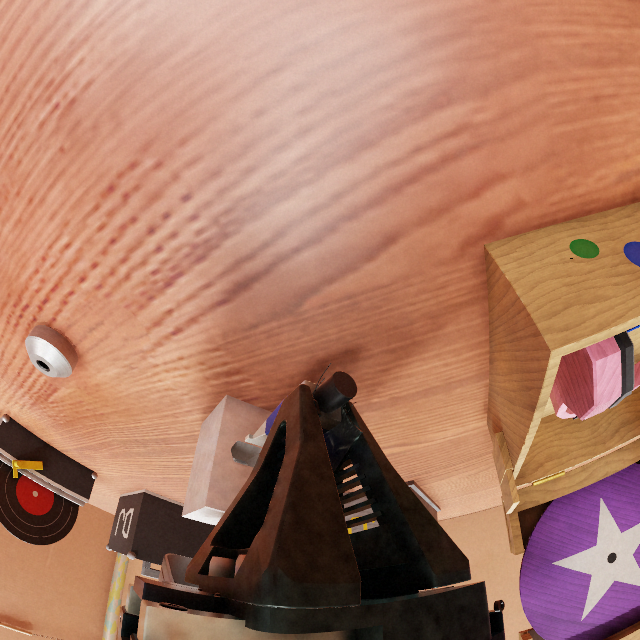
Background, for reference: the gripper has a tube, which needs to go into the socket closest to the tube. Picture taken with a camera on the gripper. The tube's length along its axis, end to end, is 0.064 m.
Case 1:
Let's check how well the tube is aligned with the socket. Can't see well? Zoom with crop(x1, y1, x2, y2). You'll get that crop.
crop(190, 330, 390, 530)
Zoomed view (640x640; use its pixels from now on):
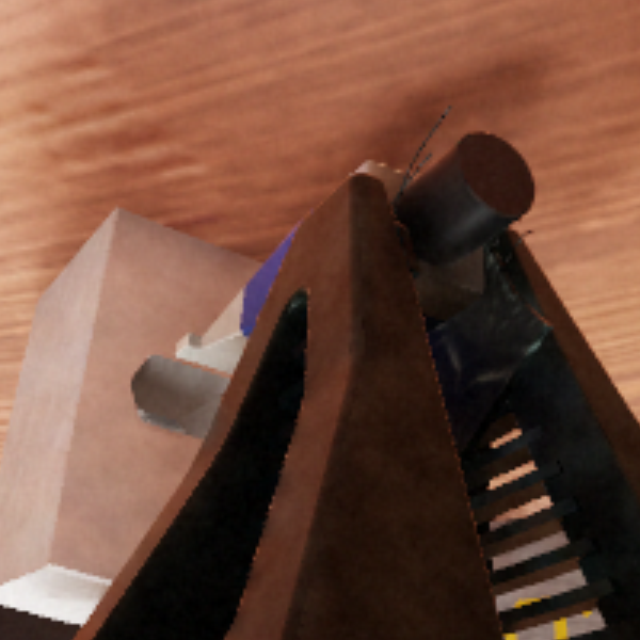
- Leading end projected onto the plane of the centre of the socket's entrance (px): (181, 409)
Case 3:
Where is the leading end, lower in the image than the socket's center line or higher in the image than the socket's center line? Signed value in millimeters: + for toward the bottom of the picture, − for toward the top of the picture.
2.1
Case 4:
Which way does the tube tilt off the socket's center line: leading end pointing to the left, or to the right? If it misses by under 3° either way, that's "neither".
neither
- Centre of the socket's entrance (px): (193, 401)
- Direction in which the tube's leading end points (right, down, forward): [-0.56, 0.61, 0.56]
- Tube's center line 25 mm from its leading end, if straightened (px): (323, 313)
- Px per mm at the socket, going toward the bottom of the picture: 5.3
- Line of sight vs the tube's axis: 33°
